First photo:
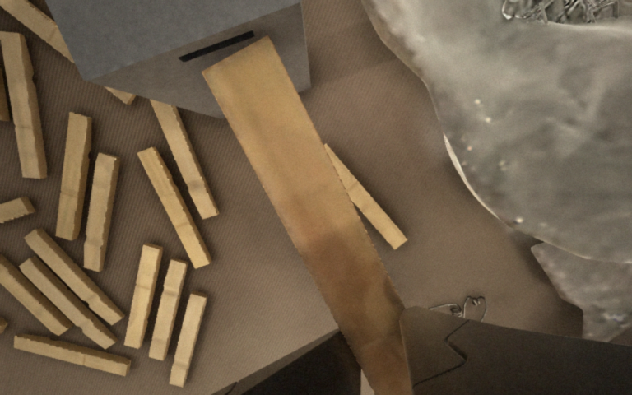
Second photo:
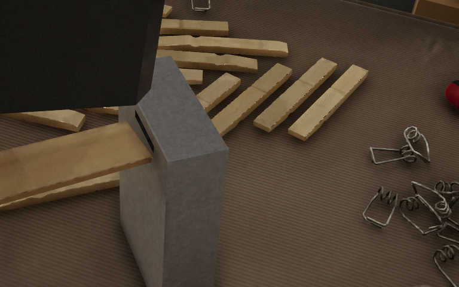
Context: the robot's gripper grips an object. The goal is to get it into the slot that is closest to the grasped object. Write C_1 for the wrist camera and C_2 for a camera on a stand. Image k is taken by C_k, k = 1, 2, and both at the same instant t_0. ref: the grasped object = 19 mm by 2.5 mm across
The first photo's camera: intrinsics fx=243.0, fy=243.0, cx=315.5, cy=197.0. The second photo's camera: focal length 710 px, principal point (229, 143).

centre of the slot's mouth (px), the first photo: (216, 46)
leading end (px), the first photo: (236, 55)
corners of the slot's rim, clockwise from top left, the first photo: (176, 57), (252, 30), (255, 36), (183, 62)
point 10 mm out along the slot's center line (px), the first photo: (231, 88)
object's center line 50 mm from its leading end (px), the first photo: (326, 229)
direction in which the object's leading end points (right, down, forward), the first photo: [-0.46, -0.88, -0.11]
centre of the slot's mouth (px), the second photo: (144, 130)
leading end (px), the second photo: (138, 141)
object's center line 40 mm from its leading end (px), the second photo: (16, 172)
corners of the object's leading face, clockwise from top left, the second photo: (125, 120), (152, 156), (151, 162), (125, 125)
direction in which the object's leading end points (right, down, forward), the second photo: [0.83, -0.24, 0.51]
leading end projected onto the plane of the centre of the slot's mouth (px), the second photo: (147, 139)
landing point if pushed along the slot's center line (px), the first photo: (231, 42)
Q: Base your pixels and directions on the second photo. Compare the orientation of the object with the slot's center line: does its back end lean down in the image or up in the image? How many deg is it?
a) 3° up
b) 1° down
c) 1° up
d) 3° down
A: d
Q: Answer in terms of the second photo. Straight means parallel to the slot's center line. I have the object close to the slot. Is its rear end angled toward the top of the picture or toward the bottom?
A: Bottom
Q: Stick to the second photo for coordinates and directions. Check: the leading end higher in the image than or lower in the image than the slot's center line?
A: lower
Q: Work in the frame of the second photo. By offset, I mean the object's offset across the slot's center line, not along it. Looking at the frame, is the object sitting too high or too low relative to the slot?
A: Too low
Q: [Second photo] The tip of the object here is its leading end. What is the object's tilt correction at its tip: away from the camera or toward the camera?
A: The tip needs 10° toward the camera.
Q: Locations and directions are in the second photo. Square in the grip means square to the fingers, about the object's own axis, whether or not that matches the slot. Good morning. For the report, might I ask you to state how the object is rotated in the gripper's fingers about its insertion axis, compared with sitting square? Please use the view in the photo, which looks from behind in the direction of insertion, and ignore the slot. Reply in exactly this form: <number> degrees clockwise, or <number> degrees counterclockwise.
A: 13 degrees clockwise
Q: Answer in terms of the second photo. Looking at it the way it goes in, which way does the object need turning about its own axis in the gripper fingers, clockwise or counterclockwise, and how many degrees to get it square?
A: 13° counterclockwise
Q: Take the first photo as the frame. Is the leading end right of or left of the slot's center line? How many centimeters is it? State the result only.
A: right, 0.38 cm
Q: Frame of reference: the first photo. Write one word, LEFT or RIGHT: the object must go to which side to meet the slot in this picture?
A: LEFT
